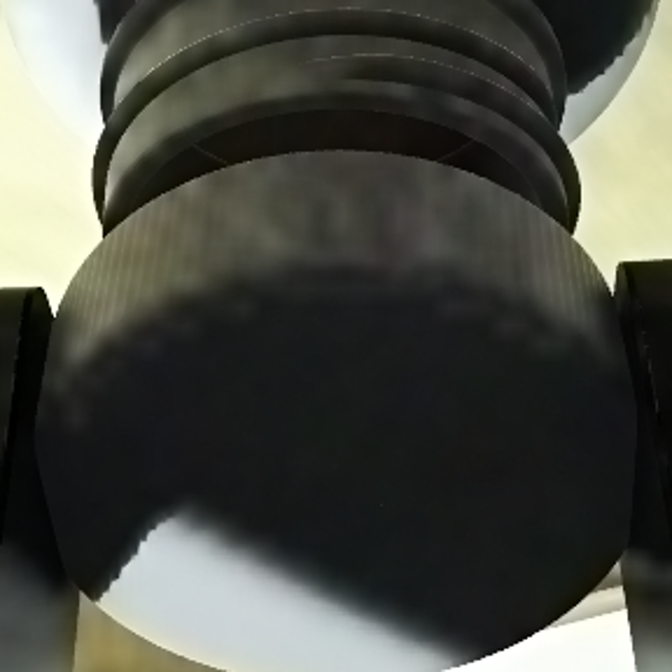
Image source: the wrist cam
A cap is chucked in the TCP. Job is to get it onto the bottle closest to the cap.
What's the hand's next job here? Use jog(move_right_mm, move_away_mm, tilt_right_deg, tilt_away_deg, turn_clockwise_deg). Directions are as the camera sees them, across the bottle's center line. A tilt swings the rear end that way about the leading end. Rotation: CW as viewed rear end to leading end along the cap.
jog(0.1, 0.3, 0, 13, 0)
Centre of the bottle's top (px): (335, 250)
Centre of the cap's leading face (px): (337, 380)
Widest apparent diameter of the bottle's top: 467 px
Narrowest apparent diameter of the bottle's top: 282 px
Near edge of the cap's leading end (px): (332, 148)
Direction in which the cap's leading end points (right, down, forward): [-0.01, -0.59, 0.81]
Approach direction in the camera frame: [-0.01, -0.76, 0.65]
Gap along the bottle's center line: 11.6 mm
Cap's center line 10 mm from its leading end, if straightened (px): (339, 508)
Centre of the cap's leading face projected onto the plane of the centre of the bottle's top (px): (334, 248)
